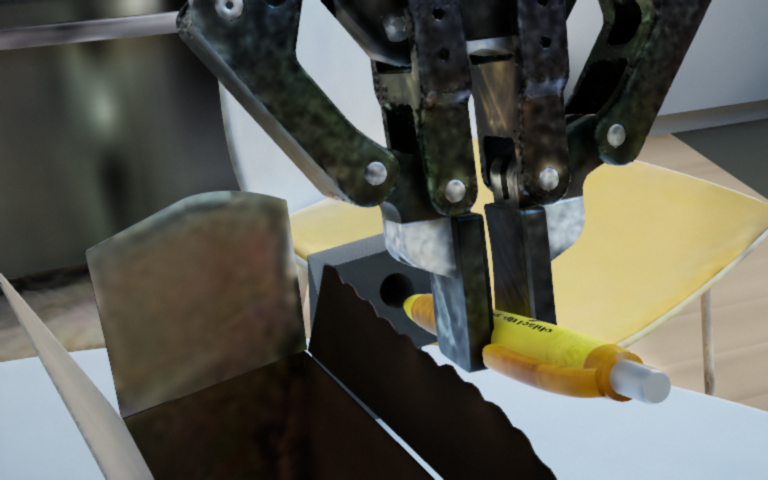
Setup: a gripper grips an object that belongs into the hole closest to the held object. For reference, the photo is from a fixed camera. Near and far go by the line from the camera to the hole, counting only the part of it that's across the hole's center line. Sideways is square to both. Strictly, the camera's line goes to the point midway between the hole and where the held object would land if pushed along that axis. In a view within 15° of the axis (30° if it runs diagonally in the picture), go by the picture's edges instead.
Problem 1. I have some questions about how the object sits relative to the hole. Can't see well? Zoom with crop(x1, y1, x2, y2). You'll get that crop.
crop(350, 260, 460, 370)
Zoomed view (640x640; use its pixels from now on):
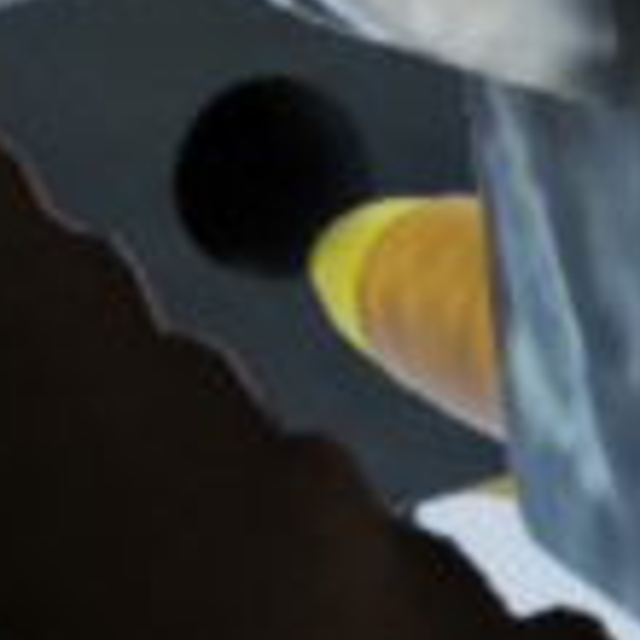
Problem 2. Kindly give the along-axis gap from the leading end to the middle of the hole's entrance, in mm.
9.7
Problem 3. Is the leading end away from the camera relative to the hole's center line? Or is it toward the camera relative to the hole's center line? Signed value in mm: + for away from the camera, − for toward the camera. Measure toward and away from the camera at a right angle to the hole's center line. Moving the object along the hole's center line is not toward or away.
2.7
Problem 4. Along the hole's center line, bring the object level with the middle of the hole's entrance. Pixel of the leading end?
(299, 239)
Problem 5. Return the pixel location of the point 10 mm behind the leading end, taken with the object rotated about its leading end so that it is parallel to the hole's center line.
(415, 289)
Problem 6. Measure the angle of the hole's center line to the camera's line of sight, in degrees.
18.4
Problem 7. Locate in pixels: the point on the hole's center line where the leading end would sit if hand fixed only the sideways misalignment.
(328, 200)
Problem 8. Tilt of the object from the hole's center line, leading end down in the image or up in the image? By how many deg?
1.6 degrees down
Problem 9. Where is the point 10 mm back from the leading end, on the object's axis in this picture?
(418, 284)
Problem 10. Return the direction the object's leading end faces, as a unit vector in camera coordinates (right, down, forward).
[-0.30, -0.05, 0.95]
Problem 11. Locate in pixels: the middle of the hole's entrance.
(273, 178)
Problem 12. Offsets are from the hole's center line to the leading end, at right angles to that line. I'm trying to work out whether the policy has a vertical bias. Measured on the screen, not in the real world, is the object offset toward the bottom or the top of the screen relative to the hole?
Bottom
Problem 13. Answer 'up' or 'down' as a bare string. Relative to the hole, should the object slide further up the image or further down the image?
up
